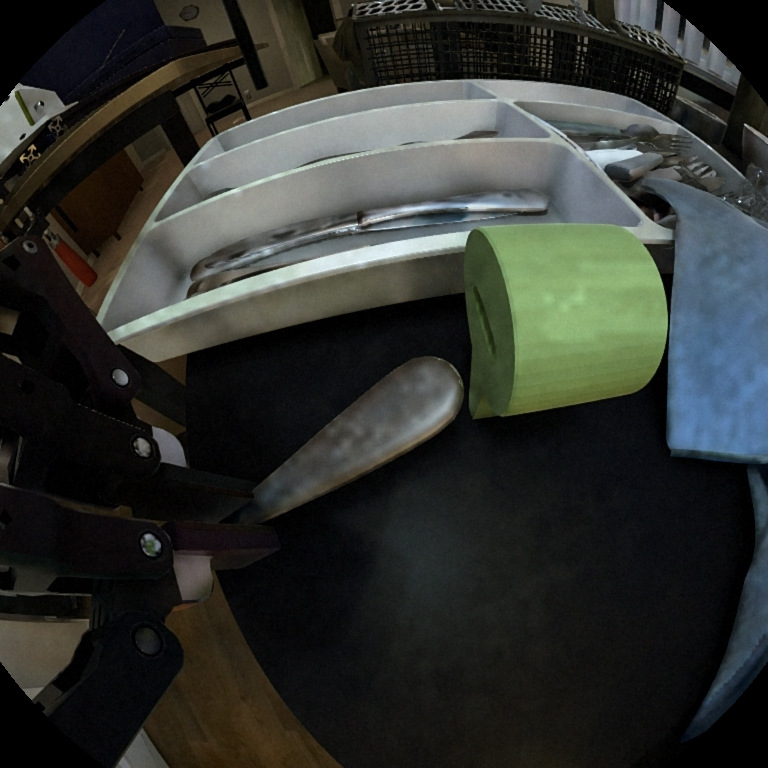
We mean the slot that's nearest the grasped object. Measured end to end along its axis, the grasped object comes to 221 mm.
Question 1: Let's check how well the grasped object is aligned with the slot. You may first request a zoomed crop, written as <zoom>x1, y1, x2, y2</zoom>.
<zoom>160, 190, 500, 530</zoom>
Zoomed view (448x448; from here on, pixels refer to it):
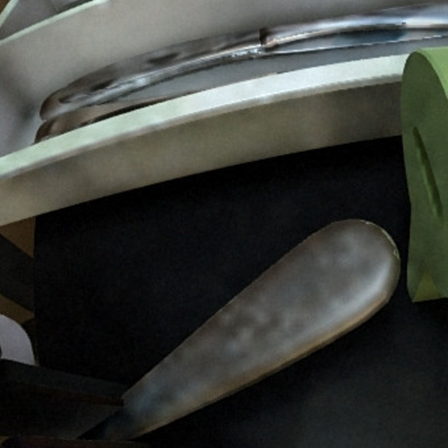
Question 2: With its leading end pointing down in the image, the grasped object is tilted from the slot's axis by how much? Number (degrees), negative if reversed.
-27
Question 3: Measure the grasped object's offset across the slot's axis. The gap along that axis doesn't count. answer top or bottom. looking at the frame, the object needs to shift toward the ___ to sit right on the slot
top
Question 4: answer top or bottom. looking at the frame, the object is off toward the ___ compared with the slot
bottom
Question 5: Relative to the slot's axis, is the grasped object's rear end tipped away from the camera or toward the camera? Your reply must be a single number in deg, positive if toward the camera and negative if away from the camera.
-1
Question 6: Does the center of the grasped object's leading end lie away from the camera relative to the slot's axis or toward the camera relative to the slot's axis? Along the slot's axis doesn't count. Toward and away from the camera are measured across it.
Away
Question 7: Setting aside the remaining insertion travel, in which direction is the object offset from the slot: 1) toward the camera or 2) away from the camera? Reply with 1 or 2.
2
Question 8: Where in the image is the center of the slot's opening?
(427, 174)
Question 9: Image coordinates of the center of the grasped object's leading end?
(391, 237)
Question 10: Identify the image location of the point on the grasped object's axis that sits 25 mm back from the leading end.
(284, 312)
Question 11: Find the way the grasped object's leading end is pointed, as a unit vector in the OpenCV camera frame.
[0.81, -0.57, -0.14]
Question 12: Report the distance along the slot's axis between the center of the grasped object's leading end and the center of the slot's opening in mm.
8 mm
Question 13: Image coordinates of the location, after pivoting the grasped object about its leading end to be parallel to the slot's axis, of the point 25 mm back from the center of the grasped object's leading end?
(260, 256)
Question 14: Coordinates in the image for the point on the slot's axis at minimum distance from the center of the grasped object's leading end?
(384, 179)
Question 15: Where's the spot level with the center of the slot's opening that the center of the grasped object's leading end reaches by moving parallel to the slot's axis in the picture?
(433, 232)
